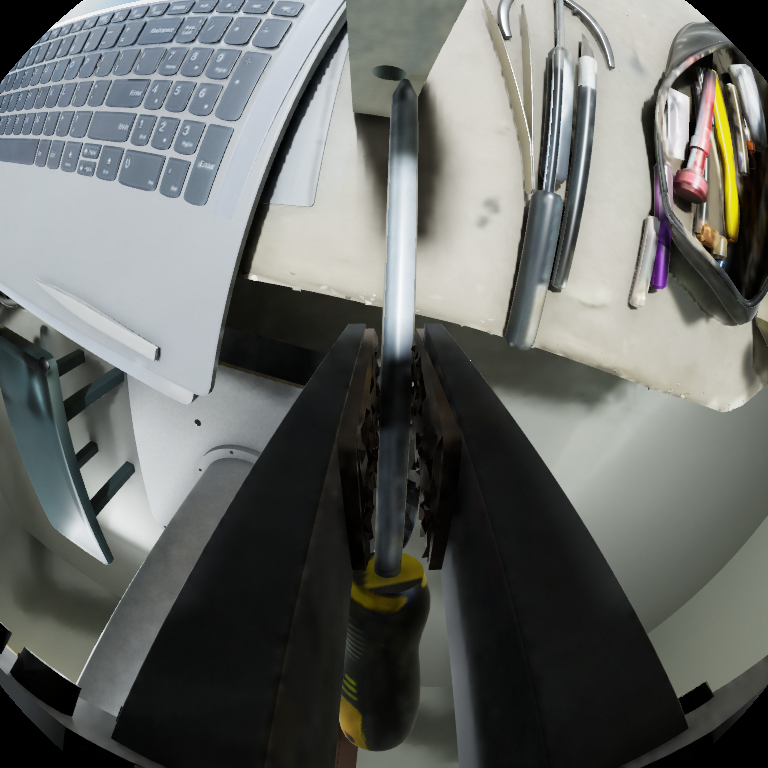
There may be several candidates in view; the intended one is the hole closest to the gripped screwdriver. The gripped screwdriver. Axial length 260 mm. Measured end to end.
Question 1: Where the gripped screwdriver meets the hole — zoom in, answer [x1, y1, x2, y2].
[360, 40, 490, 170]
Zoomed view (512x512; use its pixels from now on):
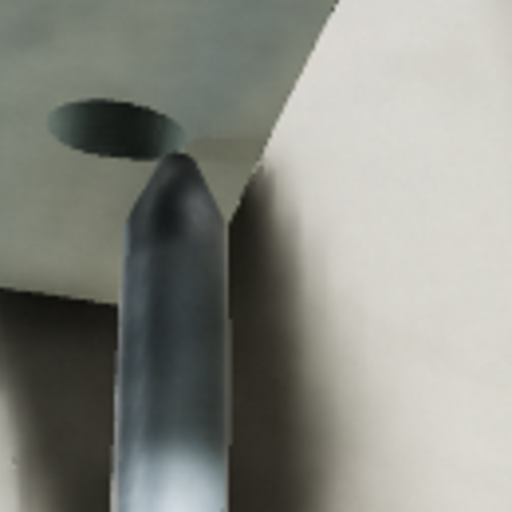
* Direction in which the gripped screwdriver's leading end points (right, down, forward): [0.04, -0.99, -0.11]
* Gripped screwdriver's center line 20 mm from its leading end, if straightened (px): (133, 371)
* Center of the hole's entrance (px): (116, 131)
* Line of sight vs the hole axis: 62.8°
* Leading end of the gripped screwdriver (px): (176, 156)
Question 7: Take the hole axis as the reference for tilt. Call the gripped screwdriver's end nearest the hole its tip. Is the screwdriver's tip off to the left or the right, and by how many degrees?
The left, 6.1°
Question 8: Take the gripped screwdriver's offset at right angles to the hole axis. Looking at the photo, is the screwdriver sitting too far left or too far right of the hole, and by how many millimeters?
Too far right, 4.9 mm
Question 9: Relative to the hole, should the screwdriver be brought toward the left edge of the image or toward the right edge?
It should be brought toward the left edge.
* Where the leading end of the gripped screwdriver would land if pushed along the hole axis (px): (178, 147)
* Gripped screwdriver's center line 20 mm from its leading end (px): (173, 337)
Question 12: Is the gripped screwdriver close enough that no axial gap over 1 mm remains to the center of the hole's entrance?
Yes
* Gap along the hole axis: 0.9 mm
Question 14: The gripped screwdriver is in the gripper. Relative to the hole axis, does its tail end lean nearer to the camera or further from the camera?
Nearer
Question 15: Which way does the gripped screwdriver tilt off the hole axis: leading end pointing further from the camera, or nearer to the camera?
Further
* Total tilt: 20.4°
